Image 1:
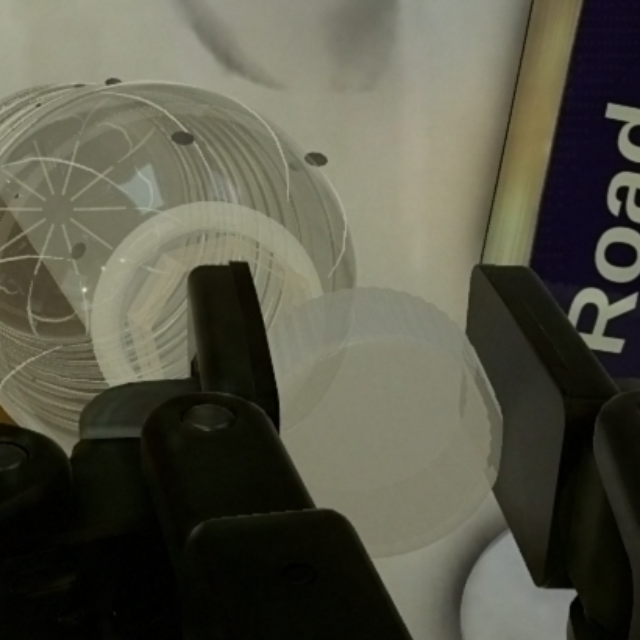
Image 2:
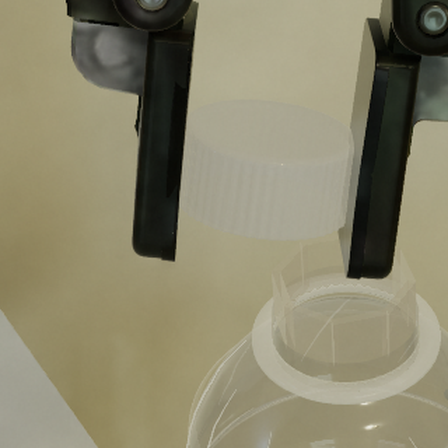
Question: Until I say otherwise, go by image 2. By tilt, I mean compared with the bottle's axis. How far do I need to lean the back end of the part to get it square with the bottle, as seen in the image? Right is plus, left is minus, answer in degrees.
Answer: -10°
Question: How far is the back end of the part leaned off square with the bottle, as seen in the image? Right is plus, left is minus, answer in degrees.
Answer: 10°
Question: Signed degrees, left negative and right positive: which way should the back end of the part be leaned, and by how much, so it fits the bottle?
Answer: -10°
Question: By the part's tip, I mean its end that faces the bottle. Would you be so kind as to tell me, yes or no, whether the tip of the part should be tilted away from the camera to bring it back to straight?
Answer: Yes
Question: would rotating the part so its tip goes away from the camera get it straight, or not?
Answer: yes
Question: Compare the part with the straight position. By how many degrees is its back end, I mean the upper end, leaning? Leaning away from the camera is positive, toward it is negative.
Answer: +14°
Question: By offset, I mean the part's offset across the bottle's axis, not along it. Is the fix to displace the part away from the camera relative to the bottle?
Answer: No
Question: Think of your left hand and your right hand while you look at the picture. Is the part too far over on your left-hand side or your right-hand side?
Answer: It's too far over on the left-hand side.
